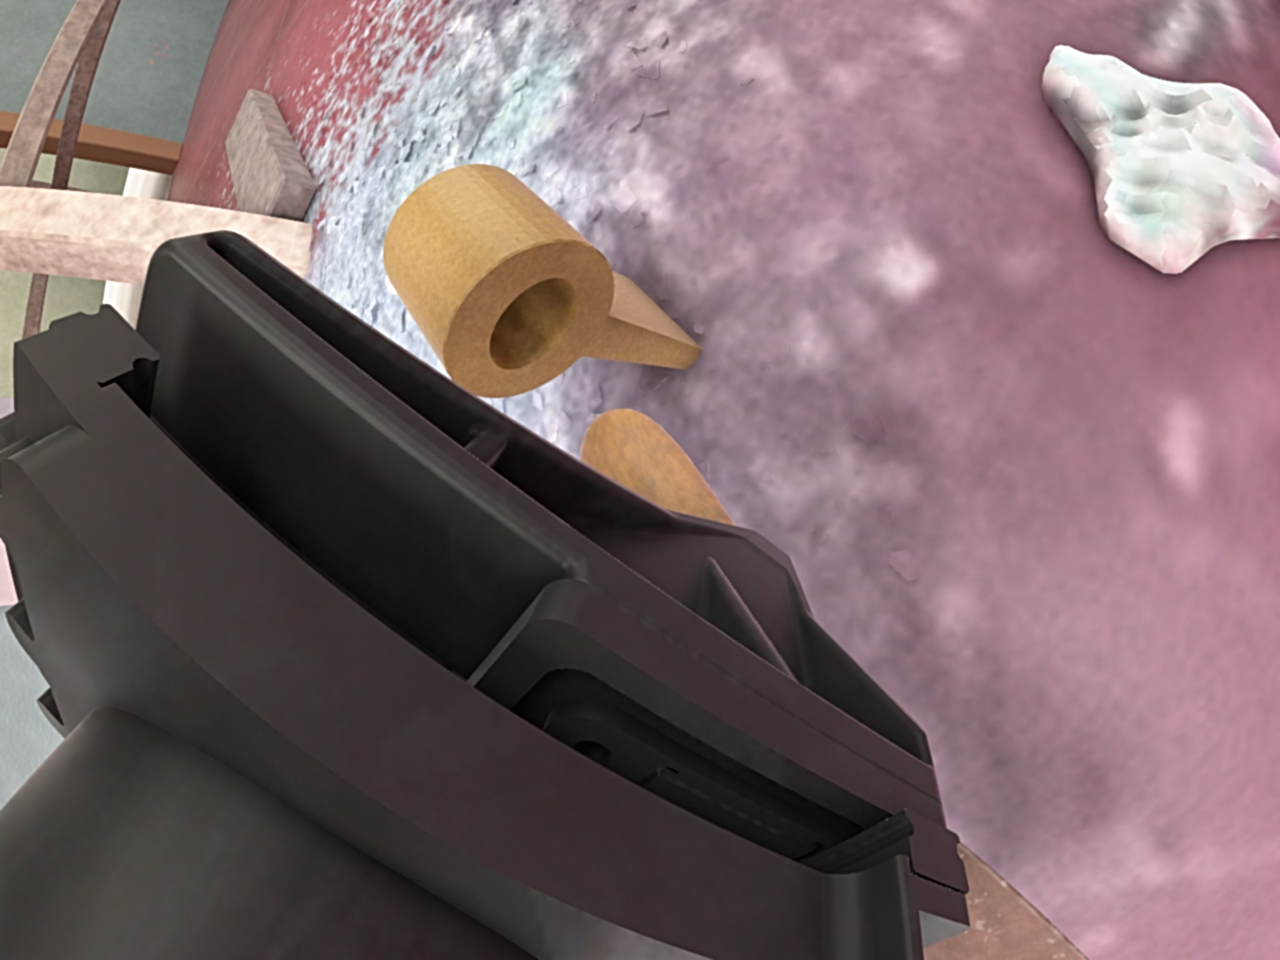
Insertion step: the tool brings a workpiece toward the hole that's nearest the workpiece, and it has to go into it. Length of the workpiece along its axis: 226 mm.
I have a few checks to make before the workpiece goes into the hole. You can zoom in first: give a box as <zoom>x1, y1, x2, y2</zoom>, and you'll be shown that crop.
<zoom>400, 200, 780, 580</zoom>
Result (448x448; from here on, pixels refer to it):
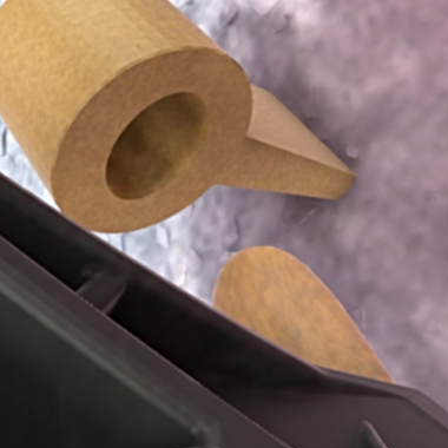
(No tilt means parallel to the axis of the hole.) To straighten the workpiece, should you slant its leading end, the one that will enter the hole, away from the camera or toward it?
toward
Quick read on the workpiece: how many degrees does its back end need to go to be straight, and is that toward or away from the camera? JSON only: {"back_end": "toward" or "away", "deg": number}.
{"back_end": "away", "deg": 11}
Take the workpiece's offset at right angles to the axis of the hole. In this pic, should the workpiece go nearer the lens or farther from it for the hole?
Nearer
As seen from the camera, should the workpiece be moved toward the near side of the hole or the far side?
near
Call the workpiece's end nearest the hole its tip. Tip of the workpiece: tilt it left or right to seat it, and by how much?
Left by 6°
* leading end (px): (237, 261)
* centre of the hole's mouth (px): (158, 147)
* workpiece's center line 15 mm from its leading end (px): (265, 306)
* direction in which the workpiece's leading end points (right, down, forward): [-0.44, -0.72, 0.54]
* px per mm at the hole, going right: 4.3
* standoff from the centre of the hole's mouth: 28 mm
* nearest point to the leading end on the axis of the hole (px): (223, 225)
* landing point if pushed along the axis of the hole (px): (176, 186)
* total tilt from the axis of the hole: 12°
